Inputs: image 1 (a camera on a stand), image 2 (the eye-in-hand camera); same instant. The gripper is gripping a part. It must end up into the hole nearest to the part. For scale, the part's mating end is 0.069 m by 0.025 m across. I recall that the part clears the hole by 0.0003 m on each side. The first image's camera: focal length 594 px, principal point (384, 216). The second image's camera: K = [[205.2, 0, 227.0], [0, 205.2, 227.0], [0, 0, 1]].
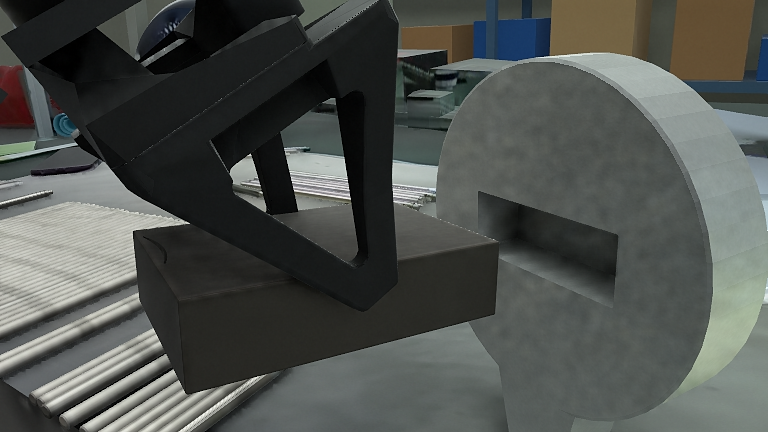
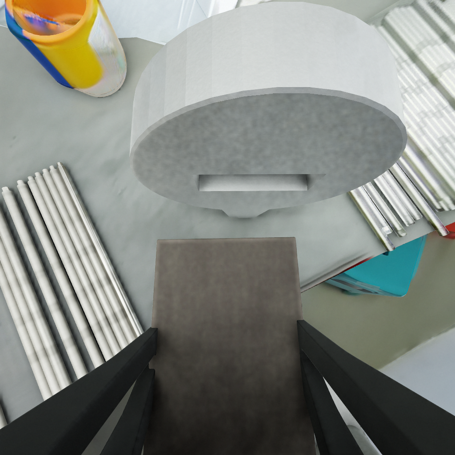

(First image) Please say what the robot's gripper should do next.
Tilt the part's back end 4° down in the image and 2° away from the camera, pivoting on its leading end. Shift the part 7.3 mm down in the image and 15.8 mm toward the camera. Then guide it straight in.

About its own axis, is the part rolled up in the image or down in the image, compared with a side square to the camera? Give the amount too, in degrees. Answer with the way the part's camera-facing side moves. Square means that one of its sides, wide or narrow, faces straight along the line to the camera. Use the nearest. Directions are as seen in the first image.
down, 21°

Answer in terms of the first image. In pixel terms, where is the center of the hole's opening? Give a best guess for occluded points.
(537, 242)

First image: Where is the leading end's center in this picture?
(435, 250)

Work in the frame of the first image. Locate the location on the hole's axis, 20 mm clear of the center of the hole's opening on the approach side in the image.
(495, 254)

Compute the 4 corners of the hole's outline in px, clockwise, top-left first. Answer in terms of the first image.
(478, 190), (618, 234), (613, 308), (478, 248)

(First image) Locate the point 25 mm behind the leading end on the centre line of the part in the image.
(376, 260)

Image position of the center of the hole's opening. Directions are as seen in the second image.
(256, 183)

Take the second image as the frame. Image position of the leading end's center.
(226, 242)

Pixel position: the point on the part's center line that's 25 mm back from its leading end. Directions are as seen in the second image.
(227, 289)

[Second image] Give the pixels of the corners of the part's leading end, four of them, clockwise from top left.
(156, 239), (296, 236), (283, 244), (170, 246)

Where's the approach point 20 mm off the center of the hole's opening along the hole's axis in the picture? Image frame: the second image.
(257, 217)

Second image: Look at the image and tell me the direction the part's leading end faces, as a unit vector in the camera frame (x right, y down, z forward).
[-0.02, -0.97, 0.23]

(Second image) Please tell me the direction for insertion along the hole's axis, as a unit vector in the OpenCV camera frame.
[-0.01, -0.99, 0.16]

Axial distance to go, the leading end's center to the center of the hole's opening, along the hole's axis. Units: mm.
33.8 mm

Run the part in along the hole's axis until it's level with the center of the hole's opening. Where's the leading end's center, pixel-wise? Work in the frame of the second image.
(225, 183)

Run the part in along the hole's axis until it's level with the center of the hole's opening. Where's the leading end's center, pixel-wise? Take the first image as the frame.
(506, 231)
